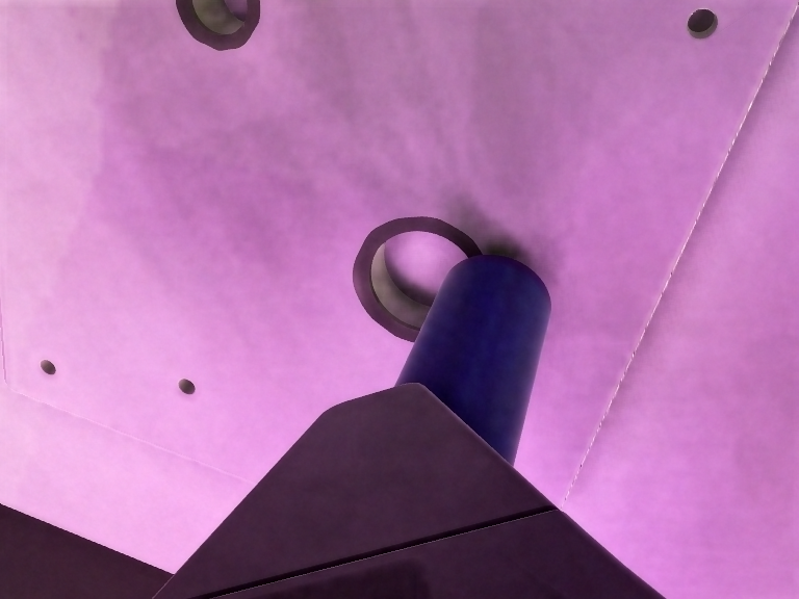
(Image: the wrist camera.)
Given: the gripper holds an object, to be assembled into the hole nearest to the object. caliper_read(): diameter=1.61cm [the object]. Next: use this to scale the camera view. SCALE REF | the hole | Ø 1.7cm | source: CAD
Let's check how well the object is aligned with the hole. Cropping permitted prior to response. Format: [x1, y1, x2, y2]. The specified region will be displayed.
[250, 80, 720, 550]
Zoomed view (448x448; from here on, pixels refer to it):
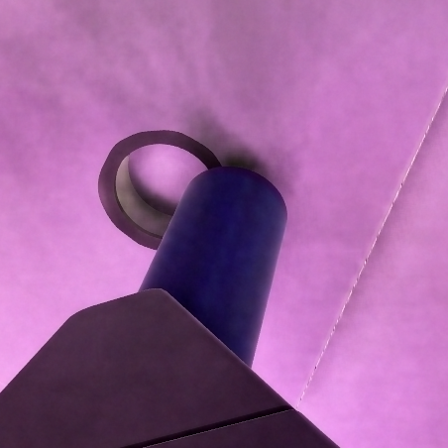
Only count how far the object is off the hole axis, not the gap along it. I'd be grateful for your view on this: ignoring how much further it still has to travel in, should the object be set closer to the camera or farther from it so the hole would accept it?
farther
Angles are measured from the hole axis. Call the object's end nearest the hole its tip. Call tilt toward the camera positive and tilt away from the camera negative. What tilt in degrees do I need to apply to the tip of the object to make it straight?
-6°
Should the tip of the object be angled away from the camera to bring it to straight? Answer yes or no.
yes
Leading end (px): [234, 210]
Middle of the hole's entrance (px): [164, 193]
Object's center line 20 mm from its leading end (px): [204, 296]
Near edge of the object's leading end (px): [254, 170]
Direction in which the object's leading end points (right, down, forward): [0.29, -0.55, 0.78]
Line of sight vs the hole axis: 31 degrees
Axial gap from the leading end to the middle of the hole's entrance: 4 mm
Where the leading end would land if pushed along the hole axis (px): [238, 197]
